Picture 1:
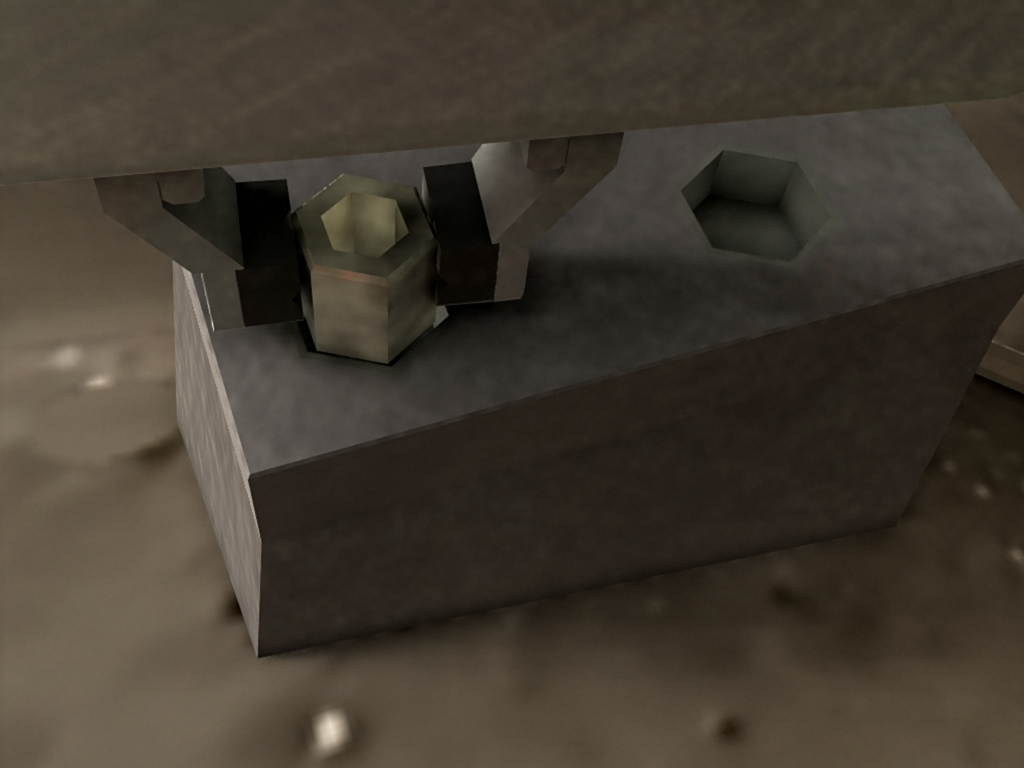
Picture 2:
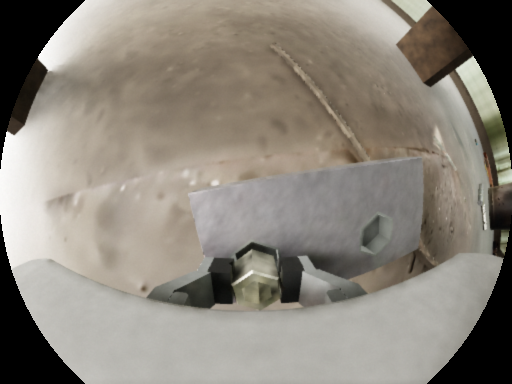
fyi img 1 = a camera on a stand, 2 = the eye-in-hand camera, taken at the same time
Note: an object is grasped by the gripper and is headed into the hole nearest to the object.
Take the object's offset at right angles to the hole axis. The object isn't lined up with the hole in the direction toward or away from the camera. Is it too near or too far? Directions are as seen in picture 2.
Too far
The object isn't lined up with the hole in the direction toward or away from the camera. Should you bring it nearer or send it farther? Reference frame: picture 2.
Nearer
